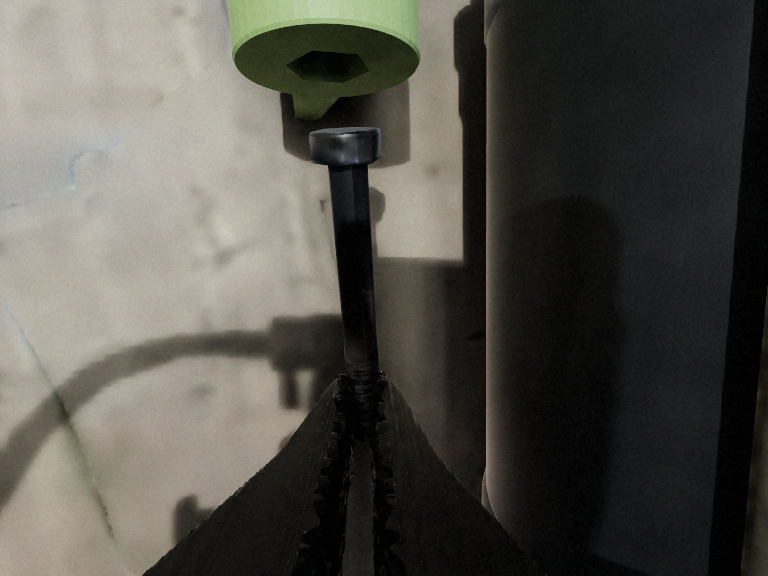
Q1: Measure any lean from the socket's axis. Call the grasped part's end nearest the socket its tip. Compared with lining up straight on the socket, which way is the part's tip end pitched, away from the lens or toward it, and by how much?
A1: Toward the lens, 18°
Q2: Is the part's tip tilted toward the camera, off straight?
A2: Yes.
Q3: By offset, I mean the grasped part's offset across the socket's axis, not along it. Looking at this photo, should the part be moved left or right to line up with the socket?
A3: It should be moved left.
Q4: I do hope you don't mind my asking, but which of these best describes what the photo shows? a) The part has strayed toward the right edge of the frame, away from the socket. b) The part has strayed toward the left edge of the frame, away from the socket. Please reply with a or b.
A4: a
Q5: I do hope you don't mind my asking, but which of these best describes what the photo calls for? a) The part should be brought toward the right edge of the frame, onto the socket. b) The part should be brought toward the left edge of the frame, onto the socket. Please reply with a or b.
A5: b
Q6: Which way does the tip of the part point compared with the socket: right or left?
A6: Left
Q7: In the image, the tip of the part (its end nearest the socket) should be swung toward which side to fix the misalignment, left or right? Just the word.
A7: right
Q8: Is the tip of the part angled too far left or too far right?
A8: Too far left
